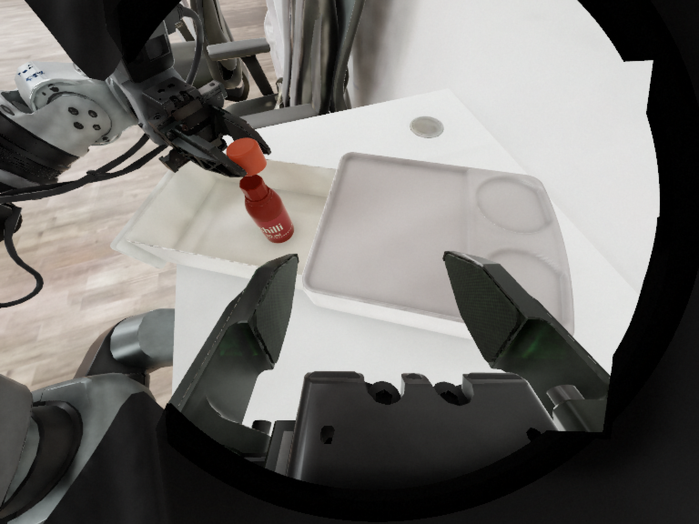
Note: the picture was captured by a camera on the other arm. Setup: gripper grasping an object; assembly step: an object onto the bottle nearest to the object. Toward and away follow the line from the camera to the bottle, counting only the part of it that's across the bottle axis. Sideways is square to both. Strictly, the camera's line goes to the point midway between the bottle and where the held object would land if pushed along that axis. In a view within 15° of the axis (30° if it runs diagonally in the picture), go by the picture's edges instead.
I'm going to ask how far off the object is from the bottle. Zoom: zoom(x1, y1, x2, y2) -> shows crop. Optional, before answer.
zoom(190, 110, 290, 210)
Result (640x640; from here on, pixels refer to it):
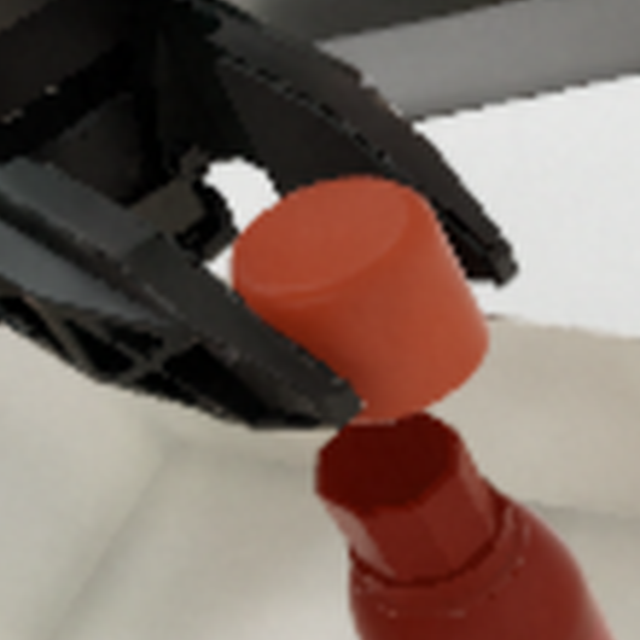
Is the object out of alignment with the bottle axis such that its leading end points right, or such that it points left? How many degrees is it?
right, 1°
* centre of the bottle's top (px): [387, 461]
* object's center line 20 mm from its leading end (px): [325, 234]
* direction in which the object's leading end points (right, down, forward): [0.09, 0.48, 0.87]
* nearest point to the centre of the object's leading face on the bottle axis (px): [338, 378]
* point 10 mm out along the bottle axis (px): [359, 413]
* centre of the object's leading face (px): [396, 358]
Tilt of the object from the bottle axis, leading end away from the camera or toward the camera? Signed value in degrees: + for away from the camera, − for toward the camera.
-6
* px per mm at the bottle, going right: 6.2
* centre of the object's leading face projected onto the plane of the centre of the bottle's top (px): [441, 441]
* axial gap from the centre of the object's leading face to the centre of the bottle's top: 17 mm
